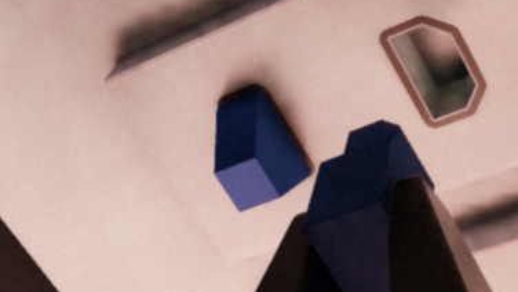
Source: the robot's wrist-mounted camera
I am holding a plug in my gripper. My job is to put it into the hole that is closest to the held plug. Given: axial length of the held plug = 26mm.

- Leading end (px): (394, 163)
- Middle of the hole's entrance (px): (437, 70)
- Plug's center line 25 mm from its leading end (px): (377, 268)
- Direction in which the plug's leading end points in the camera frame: [0.18, -0.48, 0.86]
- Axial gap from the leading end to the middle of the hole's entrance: 27 mm
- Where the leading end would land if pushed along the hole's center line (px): (408, 80)
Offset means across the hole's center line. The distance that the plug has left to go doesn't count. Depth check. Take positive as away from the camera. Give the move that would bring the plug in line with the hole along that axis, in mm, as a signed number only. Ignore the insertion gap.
-3
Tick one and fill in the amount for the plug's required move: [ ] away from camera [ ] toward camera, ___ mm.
Toward camera, 3 mm
